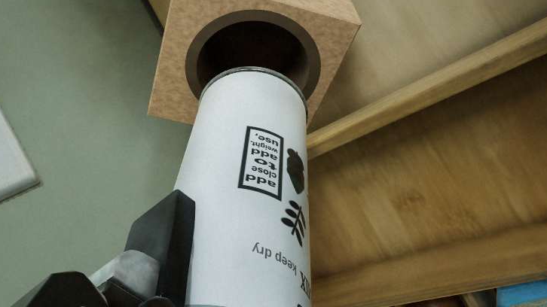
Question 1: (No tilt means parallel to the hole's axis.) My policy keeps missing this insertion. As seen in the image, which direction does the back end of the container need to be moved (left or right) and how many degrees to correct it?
Right, 5 degrees
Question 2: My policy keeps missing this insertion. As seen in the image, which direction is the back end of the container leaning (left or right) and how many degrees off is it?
Left, 5 degrees
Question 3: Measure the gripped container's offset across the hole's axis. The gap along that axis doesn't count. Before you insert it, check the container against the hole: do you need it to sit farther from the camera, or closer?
Closer
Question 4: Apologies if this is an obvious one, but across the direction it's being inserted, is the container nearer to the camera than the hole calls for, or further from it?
further
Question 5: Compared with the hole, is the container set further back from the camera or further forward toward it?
Further back
